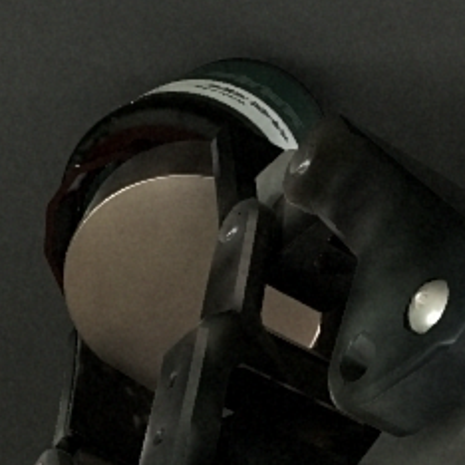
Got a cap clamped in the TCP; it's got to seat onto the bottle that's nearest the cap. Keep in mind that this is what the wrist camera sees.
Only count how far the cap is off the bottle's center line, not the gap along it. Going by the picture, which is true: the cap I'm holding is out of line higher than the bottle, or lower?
higher

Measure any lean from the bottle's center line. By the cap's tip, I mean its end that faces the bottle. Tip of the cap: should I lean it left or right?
Right.

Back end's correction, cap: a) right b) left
b

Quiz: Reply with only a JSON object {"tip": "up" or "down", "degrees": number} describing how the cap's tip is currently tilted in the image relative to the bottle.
{"tip": "up", "degrees": 9}

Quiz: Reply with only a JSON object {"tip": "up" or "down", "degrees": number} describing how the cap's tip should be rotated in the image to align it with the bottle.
{"tip": "down", "degrees": 9}

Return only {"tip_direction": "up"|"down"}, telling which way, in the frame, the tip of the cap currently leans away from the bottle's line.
{"tip_direction": "up"}

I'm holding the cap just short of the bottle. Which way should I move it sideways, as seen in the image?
Left.
